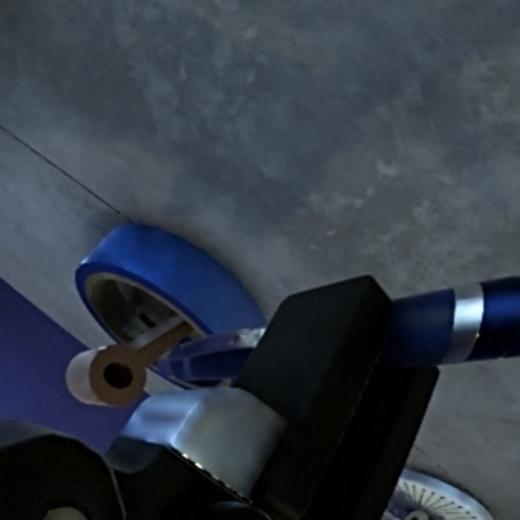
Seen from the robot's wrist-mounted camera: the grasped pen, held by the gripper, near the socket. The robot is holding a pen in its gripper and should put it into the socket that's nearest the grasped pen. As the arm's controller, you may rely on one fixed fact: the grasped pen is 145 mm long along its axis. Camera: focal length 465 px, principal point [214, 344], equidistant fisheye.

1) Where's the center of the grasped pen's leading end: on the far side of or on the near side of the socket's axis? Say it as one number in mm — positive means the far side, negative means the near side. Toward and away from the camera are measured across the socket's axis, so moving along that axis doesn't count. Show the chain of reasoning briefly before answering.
Leading end at [164, 365], socket at [118, 375]
Gap along the axis ≈ 55.7 mm
Pushed straight in, it lands at [107, 371]
Its miss has a component of 11.1 px to the near side
Scale that way ≈ 2.25 px/mm
Offset = 11.1 / 2.25 = 4.9 mm
So: -4.9
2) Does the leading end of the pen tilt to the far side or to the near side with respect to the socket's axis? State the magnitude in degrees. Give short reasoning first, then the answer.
If it were straight, the pen would be seen about 26° from end-on
It's seen about 26° from end-on
Its back end leans 26 - 26 = 0°
So: 0°
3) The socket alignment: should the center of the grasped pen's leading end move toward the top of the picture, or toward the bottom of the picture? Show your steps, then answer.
Leading end at [164, 365], socket at [118, 375]
Gap along the axis ≈ 55.7 mm
Pushed straight in, it lands at [107, 371]
Its miss has a component of 5.1 px toward the top of the picture
Scale that way ≈ 2.41 px/mm
Offset = 5.1 / 2.41 = 2.1 mm
So: down
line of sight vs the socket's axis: 20°
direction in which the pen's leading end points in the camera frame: [-0.53, 0.10, 0.84]
